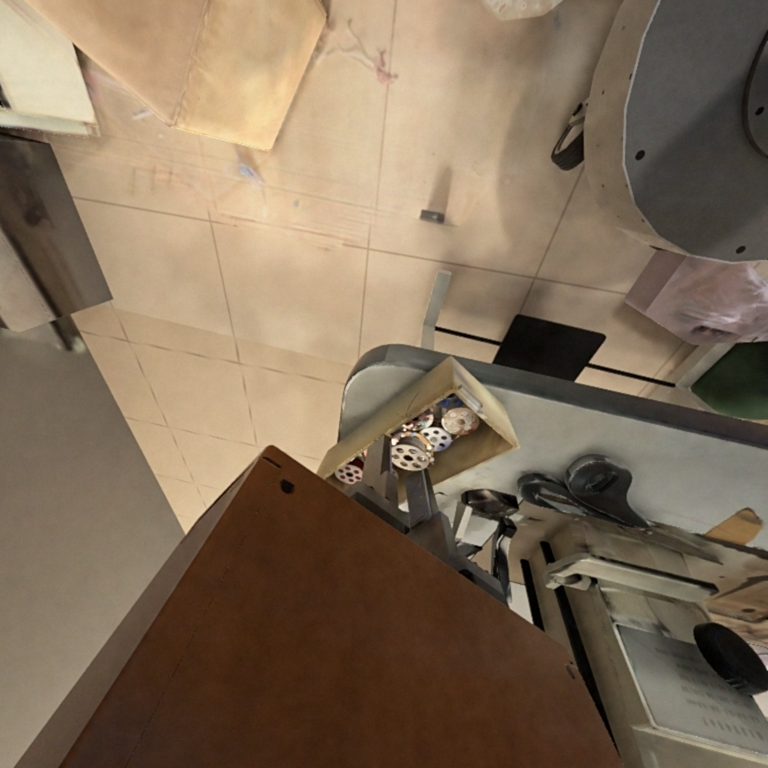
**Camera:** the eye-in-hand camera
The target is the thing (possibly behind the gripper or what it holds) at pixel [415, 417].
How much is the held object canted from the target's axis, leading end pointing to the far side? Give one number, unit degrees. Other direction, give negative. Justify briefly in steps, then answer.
If it were straight, the held object would be seen about 47° from end-on
It's seen about 53° from end-on
Its tail end leans 53 - 47 = 6° to the far side, so its leading end points to the near side
Answer: -6

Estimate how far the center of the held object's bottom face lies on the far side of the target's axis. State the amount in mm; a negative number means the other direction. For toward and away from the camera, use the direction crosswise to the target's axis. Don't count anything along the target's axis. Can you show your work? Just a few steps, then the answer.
Leading end at (411, 443), target at (415, 417)
Gap along the axis ≈ 27.8 mm
Pushed straight on, it lands at (414, 415)
Its miss has a component of 2.0 px to the near side
Scale that way ≈ 1.03 px/mm
Offset = 2.0 / 1.03 = 1.9 mm
Answer: -1.9

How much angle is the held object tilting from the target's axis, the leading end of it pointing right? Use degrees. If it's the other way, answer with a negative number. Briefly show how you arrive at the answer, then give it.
Leading end at (411, 443)
10 mm back along its center line: (408, 456)
If it were straight, that would be at (410, 456)
The difference has a component of 1.8 px left
At about 1.63 px/mm, that's 1.8 / 1.63 = 1.1 mm
Its tail end leans asin(1.1 / 10) = 6° that way, so its leading end points right
Answer: 6

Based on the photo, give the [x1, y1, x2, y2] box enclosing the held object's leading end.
[391, 430, 431, 456]

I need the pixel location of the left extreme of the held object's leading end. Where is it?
(391, 439)
